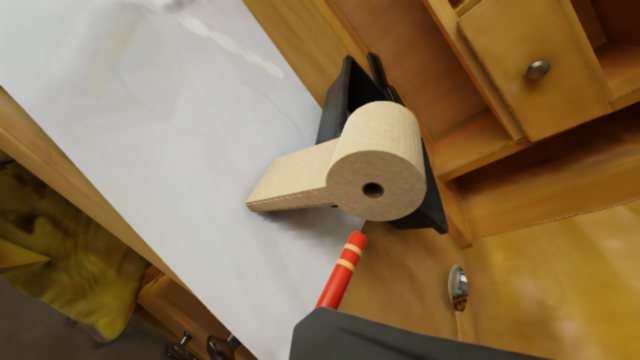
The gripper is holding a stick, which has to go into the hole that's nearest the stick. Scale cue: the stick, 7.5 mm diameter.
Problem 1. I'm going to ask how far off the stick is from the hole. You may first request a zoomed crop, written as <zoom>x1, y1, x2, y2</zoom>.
<zoom>290, 170, 450, 330</zoom>
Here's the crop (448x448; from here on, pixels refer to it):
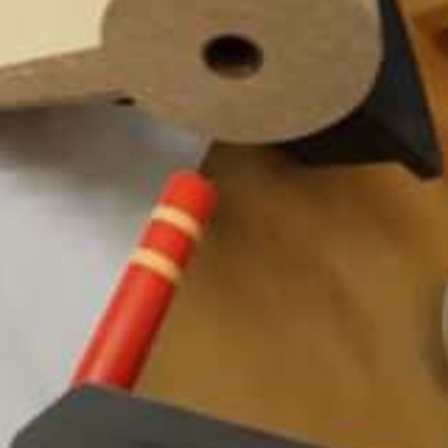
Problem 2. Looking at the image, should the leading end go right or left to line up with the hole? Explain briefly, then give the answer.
Leading end at [196, 182], hole at [231, 56]
Gap along the axis ≈ 22.9 mm
Pushed straight in, it lands at [213, 73]
Its miss has a component of 15.2 px left
Scale that way ≈ 5.93 px/mm
Offset = 15.2 / 5.93 = 2.6 mm
Final answer: Right
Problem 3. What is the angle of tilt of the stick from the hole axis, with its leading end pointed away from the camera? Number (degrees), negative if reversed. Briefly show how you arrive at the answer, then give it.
If it were straight, the stick would be seen about 56° from end-on
It's seen about 64° from end-on
Its rear end leans 64 - 56 = 8° farther from the camera, so its leading end points closer to the camera
Final answer: -8
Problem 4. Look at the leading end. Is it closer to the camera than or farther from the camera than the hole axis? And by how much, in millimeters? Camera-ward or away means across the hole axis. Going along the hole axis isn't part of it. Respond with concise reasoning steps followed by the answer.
Leading end at [196, 182], hole at [231, 56]
Gap along the axis ≈ 22.9 mm
Pushed straight in, it lands at [213, 73]
Its miss has a component of 19.2 px farther from the camera
Scale that way ≈ 4.1 px/mm
Offset = 19.2 / 4.1 = 4.7 mm
Final answer: Farther, 4.7 mm
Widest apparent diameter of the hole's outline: 55 px
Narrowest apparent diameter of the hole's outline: 38 px
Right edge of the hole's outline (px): [258, 61]
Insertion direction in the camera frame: [0.26, -0.66, 0.71]
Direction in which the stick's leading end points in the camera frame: [0.48, -0.69, 0.54]
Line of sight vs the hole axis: 44°
